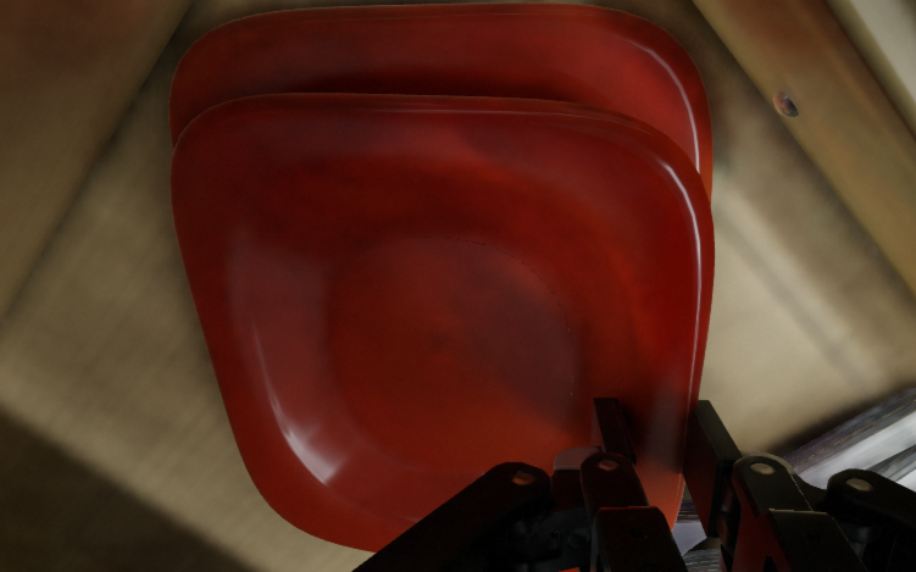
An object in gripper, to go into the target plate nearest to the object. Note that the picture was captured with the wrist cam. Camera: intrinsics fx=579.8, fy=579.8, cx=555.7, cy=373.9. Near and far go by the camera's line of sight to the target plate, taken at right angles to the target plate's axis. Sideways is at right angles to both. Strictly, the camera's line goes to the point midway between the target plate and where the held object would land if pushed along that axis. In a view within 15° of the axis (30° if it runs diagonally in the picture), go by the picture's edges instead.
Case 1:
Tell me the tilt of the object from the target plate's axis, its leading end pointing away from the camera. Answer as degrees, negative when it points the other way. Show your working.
If it were straight, the object would be seen about 29° from end-on
It's seen about 34° from end-on
Its tail end leans 34 - 29 = 5° further from the camera, so its leading end points nearer to the camera
Answer: -5
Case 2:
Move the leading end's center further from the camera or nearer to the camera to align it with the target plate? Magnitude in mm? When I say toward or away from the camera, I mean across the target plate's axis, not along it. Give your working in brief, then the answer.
Leading end at (450, 360), target plate at (451, 299)
Gap along the axis ≈ 10.0 mm
Pushed straight in, it lands at (456, 347)
Its miss has a component of 39.8 px further from the camera
Scale that way ≈ 2.8 px/mm
Offset = 39.8 / 2.8 = 14.2 mm
Answer: nearer, 14.2 mm
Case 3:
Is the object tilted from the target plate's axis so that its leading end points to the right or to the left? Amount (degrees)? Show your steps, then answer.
Leading end at (450, 360)
10 mm back along its center line: (439, 375)
If it were straight, that would be at (444, 375)
The difference has a component of 4.4 px to the left
At about 3.39 px/mm, that's 4.4 / 3.39 = 1.3 mm
Its tail end leans asin(1.3 / 10) = 7° that way, so its leading end points to the right
Answer: right, 7°
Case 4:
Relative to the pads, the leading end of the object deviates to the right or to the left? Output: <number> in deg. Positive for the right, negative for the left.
+11
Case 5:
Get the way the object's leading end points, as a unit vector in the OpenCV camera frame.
[0.19, -0.46, 0.87]
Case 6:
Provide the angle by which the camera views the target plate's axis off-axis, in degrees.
24°
